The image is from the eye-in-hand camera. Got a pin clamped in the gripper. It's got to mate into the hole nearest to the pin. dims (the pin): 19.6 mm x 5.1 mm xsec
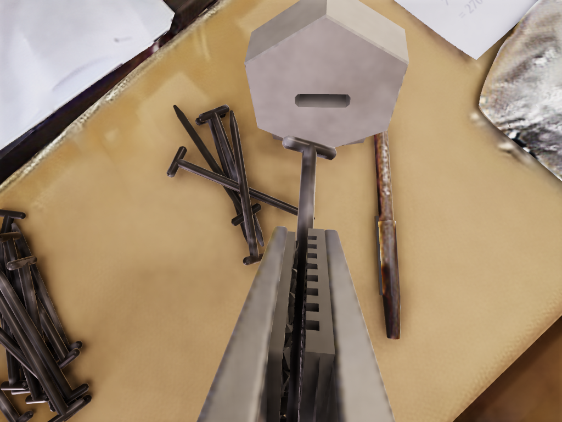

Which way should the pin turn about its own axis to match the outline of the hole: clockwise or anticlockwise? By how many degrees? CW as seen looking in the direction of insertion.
Anticlockwise, 20.8°
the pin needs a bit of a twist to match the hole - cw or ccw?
ccw
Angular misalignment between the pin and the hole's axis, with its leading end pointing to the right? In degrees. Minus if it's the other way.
-0.8
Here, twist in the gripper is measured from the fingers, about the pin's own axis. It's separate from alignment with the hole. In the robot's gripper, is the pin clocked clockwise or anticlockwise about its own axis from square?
Clockwise
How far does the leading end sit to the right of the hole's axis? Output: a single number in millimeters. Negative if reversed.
-3.5
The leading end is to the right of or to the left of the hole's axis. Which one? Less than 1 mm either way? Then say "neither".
Left
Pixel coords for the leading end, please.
[309, 142]
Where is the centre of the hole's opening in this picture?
[322, 100]
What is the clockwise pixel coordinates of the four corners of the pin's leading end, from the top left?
[285, 131], [337, 145], [332, 152], [281, 139]
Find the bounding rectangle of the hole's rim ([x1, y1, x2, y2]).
[294, 93, 350, 107]
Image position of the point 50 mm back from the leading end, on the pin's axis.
[302, 281]
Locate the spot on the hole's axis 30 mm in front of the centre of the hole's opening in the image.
[318, 164]
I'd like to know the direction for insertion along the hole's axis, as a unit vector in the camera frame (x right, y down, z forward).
[0.10, -0.88, 0.46]
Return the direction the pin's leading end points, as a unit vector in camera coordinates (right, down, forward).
[0.09, -0.88, 0.46]
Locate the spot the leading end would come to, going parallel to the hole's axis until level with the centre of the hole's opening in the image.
[313, 100]
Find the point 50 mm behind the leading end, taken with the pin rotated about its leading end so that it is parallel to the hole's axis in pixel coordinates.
[299, 281]
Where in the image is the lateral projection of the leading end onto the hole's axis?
[319, 143]
